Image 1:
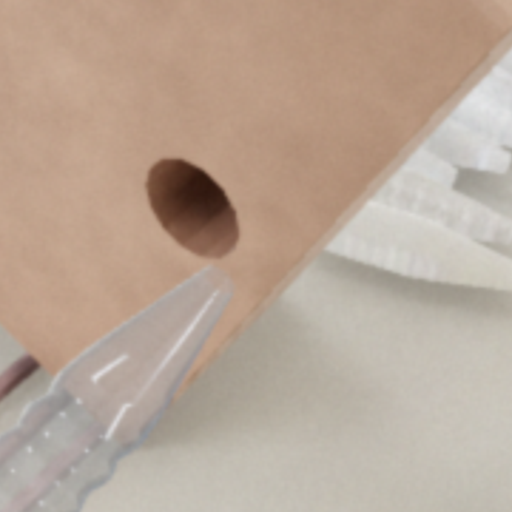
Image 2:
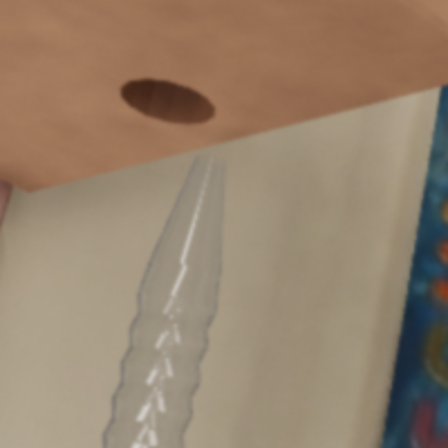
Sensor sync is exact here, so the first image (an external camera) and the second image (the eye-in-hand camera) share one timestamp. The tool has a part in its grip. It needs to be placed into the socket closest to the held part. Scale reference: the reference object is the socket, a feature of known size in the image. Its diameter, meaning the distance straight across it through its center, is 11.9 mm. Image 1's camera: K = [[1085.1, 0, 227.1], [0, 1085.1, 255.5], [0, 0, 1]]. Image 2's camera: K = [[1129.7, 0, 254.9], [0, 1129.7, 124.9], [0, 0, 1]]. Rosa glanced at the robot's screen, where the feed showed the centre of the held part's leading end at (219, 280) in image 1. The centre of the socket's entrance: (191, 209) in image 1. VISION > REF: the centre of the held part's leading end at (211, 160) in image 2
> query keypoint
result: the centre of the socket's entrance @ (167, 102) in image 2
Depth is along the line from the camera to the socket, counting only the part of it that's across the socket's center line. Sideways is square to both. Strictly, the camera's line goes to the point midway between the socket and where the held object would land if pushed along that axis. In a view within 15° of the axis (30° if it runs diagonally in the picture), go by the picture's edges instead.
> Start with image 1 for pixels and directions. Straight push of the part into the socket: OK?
No. Swing the part's tail end 3.6 degrees toward the top of the picture and 4.1 degrees nearer to the camera, pivoting on its leading end. Move the part 7.0 mm toward the top of the picture and 2.3 mm further from the camera. Then guide it straight in.
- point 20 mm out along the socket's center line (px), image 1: (53, 326)
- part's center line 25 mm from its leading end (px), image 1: (43, 468)
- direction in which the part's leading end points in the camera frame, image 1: [0.58, -0.62, 0.53]
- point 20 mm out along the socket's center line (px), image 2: (127, 258)
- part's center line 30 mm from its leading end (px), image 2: (152, 408)
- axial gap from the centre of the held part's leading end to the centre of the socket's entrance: 4.8 mm
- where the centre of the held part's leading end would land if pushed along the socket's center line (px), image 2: (219, 124)
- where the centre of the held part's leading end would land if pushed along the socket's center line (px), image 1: (248, 252)
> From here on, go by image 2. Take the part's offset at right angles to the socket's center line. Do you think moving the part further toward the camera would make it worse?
No
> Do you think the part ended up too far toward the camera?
No
